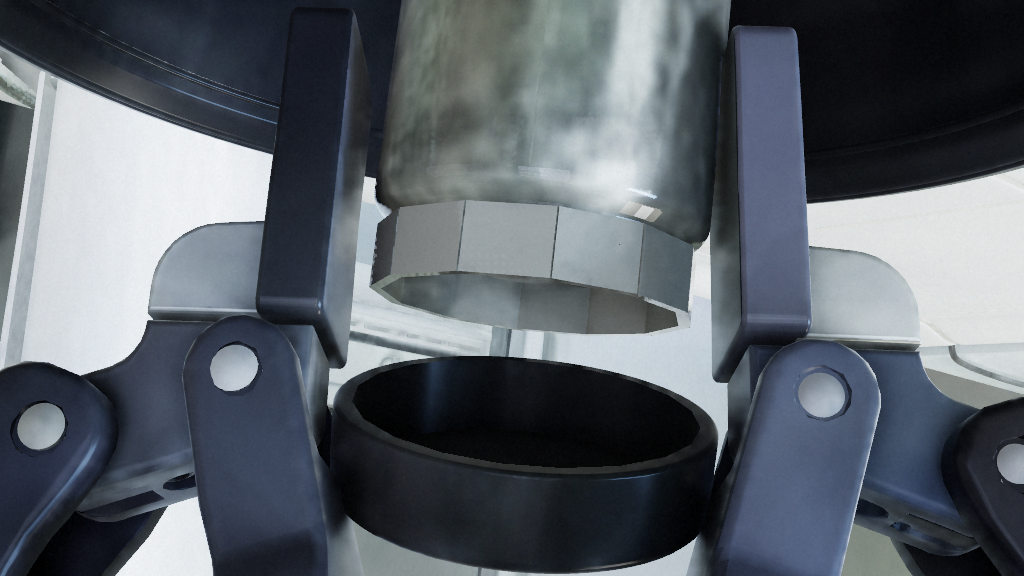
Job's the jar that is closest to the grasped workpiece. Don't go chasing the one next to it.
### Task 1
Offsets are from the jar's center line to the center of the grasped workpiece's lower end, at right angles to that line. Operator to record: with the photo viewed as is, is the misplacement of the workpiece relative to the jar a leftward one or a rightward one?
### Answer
Rightward
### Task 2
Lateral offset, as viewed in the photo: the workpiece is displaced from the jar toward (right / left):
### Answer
Right
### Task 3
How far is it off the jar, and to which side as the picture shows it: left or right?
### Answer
0.8 mm to the right
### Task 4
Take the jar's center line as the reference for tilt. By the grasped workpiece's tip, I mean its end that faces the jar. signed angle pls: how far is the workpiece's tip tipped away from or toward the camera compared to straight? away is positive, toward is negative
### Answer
-22°
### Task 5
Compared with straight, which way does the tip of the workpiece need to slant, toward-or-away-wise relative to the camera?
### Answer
Away from the camera
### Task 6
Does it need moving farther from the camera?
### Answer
Yes.
